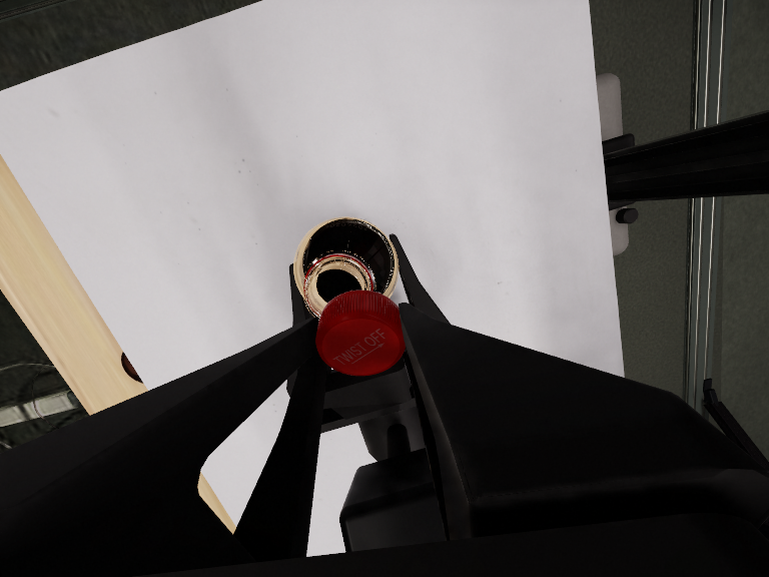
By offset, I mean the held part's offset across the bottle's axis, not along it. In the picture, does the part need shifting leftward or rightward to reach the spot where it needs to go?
It needs shifting leftward.
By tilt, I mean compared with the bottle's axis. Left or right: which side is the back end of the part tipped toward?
Right
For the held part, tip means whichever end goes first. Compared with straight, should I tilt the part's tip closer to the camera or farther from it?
Farther from the camera.
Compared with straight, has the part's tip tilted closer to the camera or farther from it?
Closer to the camera.
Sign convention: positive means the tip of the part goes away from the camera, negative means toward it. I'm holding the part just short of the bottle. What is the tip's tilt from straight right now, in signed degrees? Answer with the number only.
-18
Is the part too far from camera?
Yes
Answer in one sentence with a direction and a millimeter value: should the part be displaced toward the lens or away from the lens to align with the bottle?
It should be displaced 4.2 mm toward the lens.
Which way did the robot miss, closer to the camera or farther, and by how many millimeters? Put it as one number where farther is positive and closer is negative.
+4.2 mm
